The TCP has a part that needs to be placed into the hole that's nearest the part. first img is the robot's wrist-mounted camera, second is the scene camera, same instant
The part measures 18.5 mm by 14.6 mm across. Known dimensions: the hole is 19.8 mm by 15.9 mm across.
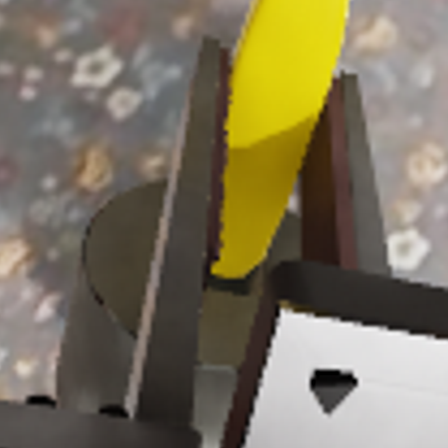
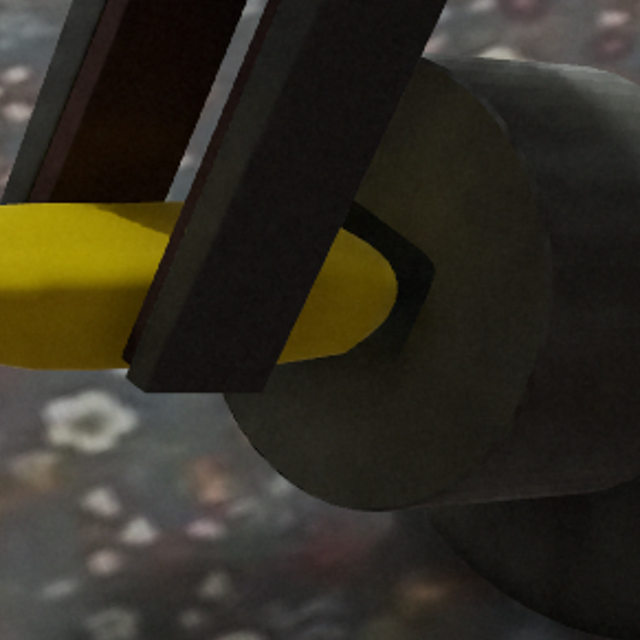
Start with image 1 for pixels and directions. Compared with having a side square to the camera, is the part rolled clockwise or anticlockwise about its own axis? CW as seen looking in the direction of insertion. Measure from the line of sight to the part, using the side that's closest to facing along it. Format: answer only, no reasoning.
anticlockwise
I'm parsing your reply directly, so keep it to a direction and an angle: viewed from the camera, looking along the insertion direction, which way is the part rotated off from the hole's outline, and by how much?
clockwise 2°
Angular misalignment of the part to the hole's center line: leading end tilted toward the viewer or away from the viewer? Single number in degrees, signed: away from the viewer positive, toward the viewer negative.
0
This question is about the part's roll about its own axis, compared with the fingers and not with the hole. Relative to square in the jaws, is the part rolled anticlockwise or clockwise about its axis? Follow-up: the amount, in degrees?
clockwise, 4°
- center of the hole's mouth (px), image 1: [219, 264]
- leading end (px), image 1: [219, 259]
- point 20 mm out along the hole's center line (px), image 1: [242, 196]
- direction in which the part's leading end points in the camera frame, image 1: [-0.32, 0.75, 0.58]
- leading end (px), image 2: [358, 281]
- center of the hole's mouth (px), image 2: [363, 279]
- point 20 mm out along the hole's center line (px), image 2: [258, 279]
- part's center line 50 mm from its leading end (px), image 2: [75, 286]
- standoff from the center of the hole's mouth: 1.3 mm
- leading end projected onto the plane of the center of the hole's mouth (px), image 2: [364, 281]
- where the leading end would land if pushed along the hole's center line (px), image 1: [218, 263]
